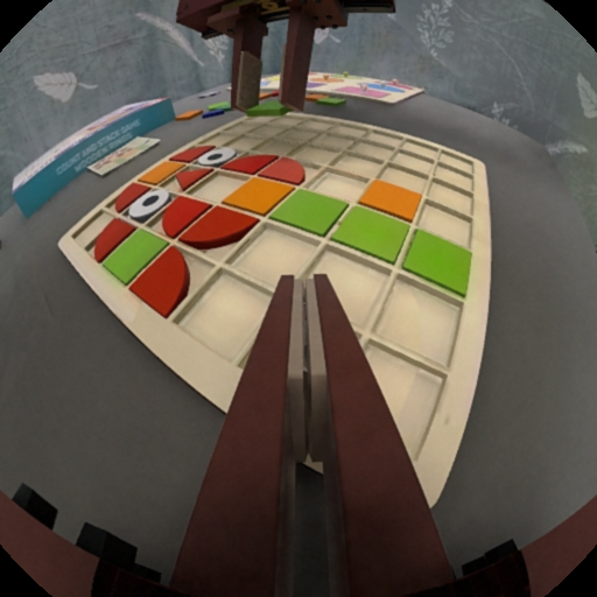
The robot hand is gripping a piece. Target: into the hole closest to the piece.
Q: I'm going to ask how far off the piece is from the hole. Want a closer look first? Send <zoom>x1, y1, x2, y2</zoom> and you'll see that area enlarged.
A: <zoom>220, 90, 340, 210</zoom>
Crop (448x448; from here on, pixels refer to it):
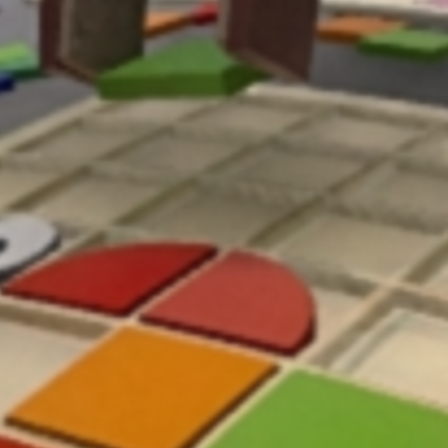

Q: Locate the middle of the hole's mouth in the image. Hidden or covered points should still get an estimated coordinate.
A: (216, 207)

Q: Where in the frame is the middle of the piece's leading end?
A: (205, 78)

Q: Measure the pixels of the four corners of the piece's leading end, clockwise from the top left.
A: (97, 101), (189, 62), (311, 61), (225, 97)

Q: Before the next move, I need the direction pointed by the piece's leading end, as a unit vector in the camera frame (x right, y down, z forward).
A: [0.11, 0.60, 0.79]

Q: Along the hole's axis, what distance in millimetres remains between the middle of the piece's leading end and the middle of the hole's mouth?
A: 25 mm

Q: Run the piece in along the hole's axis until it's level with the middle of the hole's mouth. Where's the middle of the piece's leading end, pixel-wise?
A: (216, 206)

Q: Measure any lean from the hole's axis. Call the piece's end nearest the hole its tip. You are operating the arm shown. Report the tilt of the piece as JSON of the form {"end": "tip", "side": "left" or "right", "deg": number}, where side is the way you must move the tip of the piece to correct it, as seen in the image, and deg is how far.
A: {"end": "tip", "side": "left", "deg": 4}

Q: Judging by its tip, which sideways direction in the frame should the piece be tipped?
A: Left

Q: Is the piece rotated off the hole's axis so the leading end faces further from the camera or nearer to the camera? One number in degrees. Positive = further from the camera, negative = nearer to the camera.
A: -2

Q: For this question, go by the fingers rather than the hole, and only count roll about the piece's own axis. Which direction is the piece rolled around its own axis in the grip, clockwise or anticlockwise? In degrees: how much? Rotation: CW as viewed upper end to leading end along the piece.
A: Clockwise, 9°

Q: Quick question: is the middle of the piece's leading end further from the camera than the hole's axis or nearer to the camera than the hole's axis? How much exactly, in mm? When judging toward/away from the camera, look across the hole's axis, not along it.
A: Hard to tell from this view: somewhere between 5 mm nearer and 5 mm further. A closer look or another angle would help.
